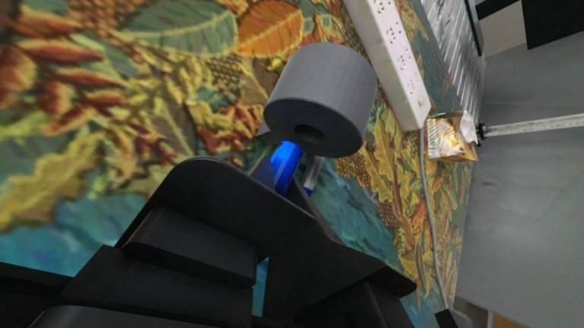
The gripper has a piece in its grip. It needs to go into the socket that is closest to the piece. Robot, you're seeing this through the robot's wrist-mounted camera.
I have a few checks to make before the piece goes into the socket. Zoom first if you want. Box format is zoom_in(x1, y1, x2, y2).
zoom_in(240, 100, 340, 200)
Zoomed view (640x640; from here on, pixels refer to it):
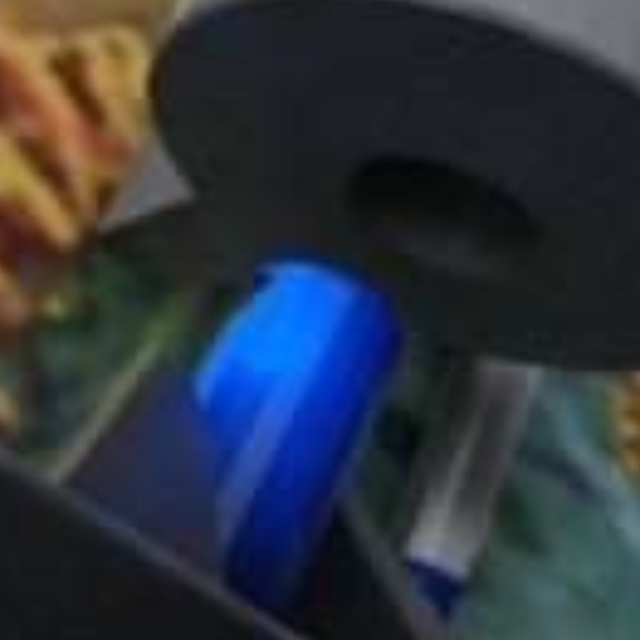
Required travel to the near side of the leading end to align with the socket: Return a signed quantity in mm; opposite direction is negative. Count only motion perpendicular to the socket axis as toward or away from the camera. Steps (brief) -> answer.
Leading end at x=329, y=315, socket at x=444, y=221
Gap along the axis ≈ 13.0 mm
Pushed straight in, it lands at x=373, y=208
Its miss has a component of 14.3 px to the far side
Scale that way ≈ 4.47 px/mm
Offset = 14.3 / 4.47 = 3.2 mm
Answer: 3.2
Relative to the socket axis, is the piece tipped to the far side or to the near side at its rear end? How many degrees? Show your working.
If it were straight, the piece would be seen about 69° from end-on
It's seen about 62° from end-on
Its rear end leans 69 - 62 = 7° to the near side, so its leading end points to the far side
Answer: Near side, 7°
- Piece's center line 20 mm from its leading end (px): x=244, y=481
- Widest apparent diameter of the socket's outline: 213 px
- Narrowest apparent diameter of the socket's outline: 100 px
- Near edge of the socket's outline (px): x=468, y=171
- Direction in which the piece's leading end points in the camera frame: [0.40, -0.82, 0.41]
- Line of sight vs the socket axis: 63°
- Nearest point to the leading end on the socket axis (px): x=401, y=331
